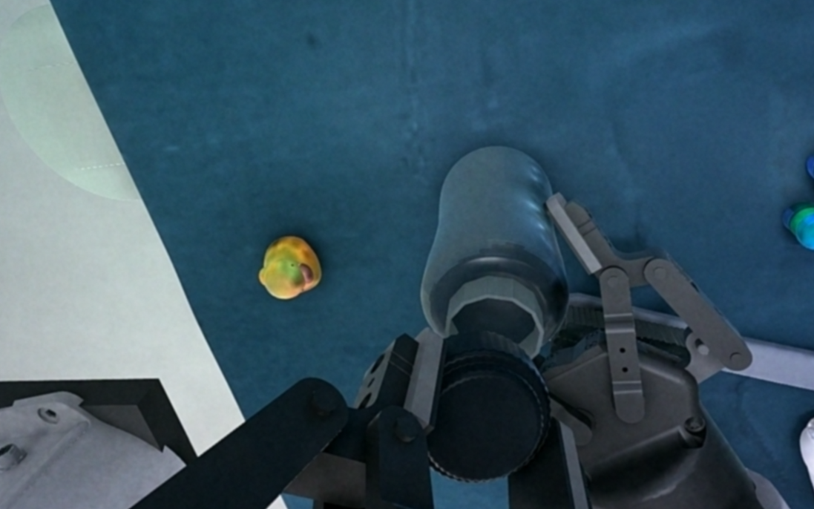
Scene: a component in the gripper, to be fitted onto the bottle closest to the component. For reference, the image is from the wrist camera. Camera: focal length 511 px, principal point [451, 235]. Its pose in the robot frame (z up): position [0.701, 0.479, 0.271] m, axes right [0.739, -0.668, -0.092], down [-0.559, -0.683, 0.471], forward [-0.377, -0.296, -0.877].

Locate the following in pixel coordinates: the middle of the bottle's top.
[492, 335]
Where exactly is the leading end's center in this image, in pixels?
[473, 392]
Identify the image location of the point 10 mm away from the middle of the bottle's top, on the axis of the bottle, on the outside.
[492, 354]
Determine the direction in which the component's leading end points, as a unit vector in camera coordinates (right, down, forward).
[-0.08, -0.18, 0.98]
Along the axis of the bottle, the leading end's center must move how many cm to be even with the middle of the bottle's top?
2.86 cm
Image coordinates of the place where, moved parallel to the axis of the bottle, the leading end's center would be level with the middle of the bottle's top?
[477, 334]
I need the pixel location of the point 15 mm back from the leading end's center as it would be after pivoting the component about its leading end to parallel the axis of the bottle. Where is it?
[470, 431]
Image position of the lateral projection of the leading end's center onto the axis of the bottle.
[491, 394]
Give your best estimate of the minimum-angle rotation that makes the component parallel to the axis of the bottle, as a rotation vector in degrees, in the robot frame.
[7, -19, 0]
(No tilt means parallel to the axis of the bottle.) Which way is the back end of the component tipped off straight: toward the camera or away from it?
The back end is tipped toward the camera.
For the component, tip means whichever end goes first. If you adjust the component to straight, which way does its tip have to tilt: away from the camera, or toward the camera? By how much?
Toward the camera, 18 degrees
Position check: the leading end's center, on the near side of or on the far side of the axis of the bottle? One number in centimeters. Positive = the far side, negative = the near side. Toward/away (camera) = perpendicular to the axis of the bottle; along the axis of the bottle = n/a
-0.03
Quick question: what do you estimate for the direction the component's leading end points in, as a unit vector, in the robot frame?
[-0.32, -0.11, -0.94]
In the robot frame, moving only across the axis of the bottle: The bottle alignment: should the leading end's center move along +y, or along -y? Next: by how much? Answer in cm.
0.39 cm -y
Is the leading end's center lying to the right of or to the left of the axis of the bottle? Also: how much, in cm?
0.55 cm left
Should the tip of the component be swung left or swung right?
It should be swung right.
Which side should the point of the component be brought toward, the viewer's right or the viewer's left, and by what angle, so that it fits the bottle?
The viewer's right, 9°
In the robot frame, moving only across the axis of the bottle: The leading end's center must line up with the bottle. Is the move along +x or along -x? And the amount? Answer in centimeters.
0.38 cm +x
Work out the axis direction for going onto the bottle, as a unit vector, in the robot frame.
[0.00, 0.00, -1.00]
